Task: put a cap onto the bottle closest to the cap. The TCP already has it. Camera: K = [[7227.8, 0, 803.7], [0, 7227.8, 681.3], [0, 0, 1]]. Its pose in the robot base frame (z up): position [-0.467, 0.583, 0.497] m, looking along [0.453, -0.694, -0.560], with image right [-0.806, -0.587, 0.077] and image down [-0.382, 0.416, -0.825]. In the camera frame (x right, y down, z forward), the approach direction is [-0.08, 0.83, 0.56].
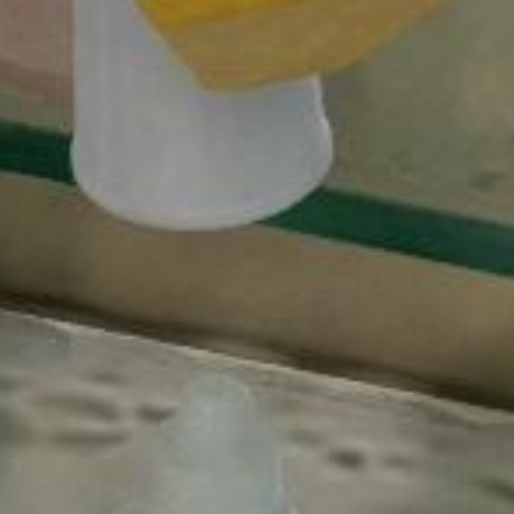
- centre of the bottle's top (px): (216, 386)
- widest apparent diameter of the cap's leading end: 261 px
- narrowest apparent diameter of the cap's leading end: 142 px
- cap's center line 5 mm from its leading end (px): (199, 115)
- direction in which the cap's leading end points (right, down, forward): [0.02, 0.79, 0.61]
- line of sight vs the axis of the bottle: 58 degrees
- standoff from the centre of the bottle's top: 27.6 mm
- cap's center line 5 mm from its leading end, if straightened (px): (204, 114)
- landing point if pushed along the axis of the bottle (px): (194, 405)
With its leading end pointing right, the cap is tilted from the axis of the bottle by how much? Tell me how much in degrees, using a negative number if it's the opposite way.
5
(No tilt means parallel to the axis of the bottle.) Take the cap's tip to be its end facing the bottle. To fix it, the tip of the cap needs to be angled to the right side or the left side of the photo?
It needs to be angled to the left side.
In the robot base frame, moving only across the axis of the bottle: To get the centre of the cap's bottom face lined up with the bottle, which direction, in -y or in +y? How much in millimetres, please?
-y, 4.2 mm
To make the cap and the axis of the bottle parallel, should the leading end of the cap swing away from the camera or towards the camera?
towards
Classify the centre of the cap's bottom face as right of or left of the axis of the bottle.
left
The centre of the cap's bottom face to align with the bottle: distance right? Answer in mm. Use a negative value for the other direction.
2.1
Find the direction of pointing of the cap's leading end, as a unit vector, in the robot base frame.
[-0.04, -0.10, -0.99]
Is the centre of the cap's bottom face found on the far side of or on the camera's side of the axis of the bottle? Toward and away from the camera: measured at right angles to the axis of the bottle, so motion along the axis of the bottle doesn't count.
camera's side
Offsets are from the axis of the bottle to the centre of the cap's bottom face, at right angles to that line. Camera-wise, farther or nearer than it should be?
Nearer
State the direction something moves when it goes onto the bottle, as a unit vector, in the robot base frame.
[0.00, 0.00, -1.00]
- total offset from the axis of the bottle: 4.2 mm
